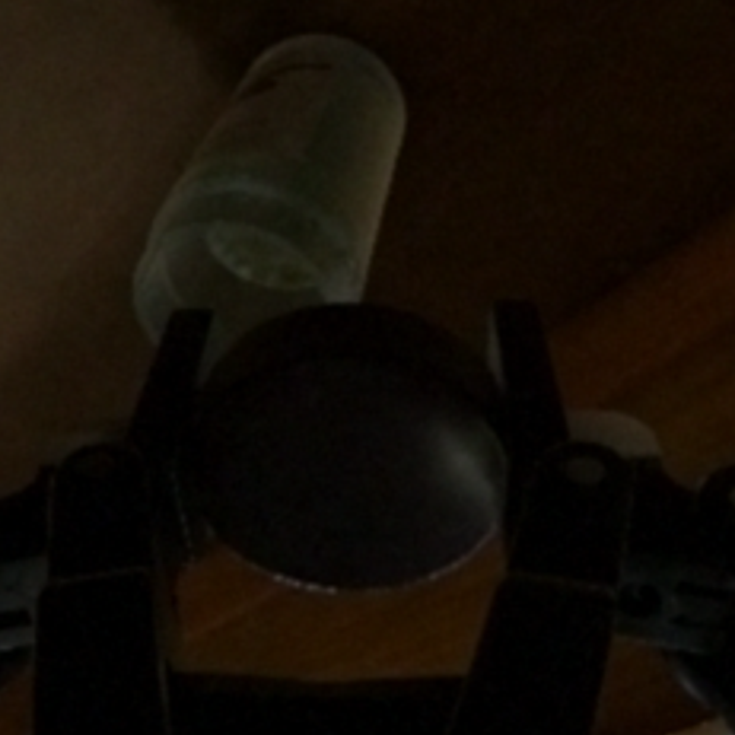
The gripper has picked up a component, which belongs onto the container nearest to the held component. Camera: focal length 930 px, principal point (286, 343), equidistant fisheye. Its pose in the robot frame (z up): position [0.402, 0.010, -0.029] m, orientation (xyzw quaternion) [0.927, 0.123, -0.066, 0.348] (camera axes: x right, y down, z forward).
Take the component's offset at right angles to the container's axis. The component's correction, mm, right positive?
-23.3 mm
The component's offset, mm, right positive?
23.3 mm
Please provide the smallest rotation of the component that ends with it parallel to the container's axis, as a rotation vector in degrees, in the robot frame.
[5, -6, 0]
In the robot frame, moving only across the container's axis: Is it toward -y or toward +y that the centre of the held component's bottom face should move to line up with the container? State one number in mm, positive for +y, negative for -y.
-12.9
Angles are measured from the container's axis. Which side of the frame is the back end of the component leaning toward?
Right
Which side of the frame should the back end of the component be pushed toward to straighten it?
Left
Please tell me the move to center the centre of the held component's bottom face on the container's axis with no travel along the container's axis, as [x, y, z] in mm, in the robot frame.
[-23.9, -12.9, 0.0]
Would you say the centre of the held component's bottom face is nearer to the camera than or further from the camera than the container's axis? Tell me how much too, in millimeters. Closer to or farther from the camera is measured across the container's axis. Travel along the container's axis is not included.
nearer, 14.0 mm
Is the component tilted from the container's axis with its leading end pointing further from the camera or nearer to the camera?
further
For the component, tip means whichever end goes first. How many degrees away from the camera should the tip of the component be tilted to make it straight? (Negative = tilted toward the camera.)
-5.8°
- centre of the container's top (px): (234, 313)
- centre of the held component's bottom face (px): (352, 430)
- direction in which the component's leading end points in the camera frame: [0.09, -0.58, 0.81]
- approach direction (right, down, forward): [0.21, -0.63, 0.75]
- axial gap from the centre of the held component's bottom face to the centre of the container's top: 32.7 mm
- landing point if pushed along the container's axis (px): (382, 295)
